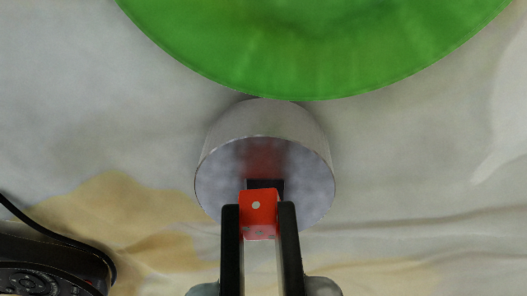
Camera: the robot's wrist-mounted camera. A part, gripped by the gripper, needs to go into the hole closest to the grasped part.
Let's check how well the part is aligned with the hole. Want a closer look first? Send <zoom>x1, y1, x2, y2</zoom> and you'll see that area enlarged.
<zoom>200, 170, 300, 270</zoom>
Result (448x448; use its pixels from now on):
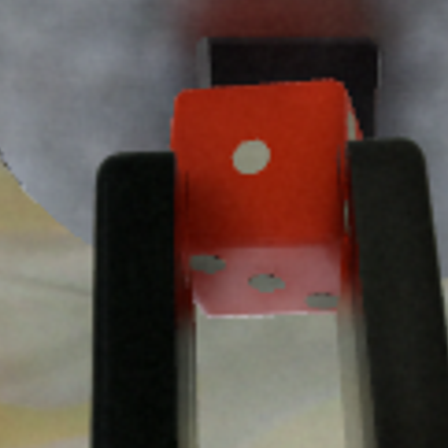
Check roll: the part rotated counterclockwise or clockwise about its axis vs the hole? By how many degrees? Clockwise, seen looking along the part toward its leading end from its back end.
10° counterclockwise
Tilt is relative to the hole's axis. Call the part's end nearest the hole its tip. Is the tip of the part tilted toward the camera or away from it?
toward
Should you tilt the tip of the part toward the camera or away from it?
away
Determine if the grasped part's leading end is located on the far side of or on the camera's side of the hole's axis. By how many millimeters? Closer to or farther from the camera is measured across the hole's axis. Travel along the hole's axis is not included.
0.3 mm to the far side
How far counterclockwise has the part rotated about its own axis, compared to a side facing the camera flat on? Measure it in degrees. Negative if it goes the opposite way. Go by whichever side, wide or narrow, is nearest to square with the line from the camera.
14
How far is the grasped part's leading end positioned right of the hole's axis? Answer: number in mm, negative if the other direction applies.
-1.0
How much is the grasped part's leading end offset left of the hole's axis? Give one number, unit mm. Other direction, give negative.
1.0
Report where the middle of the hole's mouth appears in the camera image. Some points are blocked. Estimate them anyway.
(288, 103)
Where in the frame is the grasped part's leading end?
(276, 122)
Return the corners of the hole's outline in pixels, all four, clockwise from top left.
(194, 35), (380, 37), (377, 167), (203, 164)
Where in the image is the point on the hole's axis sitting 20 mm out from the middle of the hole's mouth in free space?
(279, 276)
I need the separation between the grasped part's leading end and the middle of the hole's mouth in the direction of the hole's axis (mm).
2.3
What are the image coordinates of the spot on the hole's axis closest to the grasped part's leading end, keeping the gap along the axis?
(287, 121)
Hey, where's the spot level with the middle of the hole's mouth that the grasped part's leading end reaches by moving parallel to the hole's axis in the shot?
(277, 104)
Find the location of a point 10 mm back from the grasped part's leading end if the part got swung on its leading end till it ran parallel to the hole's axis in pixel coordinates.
(271, 206)
